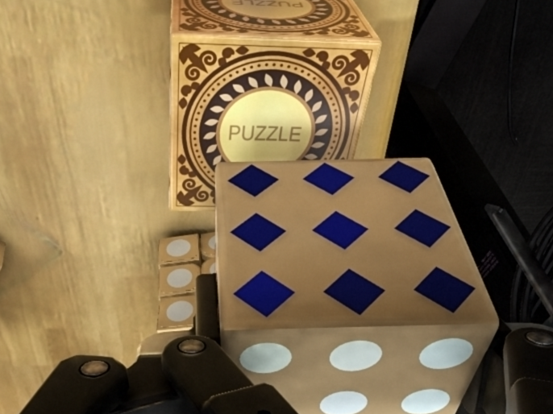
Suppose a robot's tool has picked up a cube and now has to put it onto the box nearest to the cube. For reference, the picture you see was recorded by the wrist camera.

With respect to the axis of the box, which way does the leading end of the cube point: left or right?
right

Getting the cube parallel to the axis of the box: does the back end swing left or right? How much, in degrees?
2.2 deg right

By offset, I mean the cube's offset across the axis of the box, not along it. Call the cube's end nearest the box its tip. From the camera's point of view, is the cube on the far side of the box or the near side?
The far side

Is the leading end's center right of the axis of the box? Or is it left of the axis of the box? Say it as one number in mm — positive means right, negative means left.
6.4

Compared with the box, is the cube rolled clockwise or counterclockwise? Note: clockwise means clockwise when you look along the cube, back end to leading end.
counterclockwise

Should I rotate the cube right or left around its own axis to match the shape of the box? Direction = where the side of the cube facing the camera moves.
right

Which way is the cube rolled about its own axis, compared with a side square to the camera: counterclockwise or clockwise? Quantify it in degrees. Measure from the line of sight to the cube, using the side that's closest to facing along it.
13.4 deg clockwise

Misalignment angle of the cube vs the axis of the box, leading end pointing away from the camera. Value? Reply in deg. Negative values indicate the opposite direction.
-4.6

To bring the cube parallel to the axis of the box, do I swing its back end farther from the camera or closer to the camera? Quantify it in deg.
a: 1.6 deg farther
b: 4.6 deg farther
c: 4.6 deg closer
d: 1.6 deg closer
c

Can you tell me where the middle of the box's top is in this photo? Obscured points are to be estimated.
[266, 134]

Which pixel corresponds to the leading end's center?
[311, 234]

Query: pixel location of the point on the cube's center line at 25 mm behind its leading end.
[323, 300]

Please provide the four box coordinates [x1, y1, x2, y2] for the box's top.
[168, 33, 384, 215]

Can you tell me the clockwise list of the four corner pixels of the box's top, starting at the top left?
[168, 33], [384, 39], [343, 215], [168, 212]

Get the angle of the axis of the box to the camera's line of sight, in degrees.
30.4

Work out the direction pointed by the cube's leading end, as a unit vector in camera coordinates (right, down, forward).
[-0.01, -0.72, 0.69]

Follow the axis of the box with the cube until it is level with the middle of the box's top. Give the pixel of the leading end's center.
[298, 183]

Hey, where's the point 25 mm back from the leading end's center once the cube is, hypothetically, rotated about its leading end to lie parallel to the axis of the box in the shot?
[326, 294]
